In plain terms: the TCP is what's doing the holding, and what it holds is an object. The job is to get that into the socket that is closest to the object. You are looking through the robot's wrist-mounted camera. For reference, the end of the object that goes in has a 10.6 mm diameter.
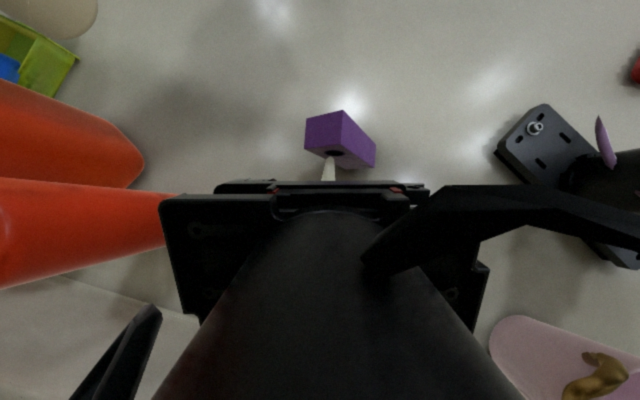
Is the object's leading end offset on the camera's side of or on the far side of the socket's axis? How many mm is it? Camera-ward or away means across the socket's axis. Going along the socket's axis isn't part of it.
Can't tell exactly from this view: probably between 8.0 mm to the camera's side and 5.0 mm to the far side. A closer look or another angle would help.
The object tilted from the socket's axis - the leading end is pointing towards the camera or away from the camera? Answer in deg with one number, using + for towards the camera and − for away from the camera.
-9
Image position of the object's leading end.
(330, 157)
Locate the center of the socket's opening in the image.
(334, 153)
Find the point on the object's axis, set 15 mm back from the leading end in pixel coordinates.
(329, 174)
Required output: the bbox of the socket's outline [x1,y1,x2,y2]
[325, 150, 343, 155]
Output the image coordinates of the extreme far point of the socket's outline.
(334, 155)
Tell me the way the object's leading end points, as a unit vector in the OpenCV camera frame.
[0.10, -0.98, 0.19]
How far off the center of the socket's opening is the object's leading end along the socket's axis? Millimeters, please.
3.6 mm
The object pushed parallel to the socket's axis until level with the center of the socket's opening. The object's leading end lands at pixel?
(330, 153)
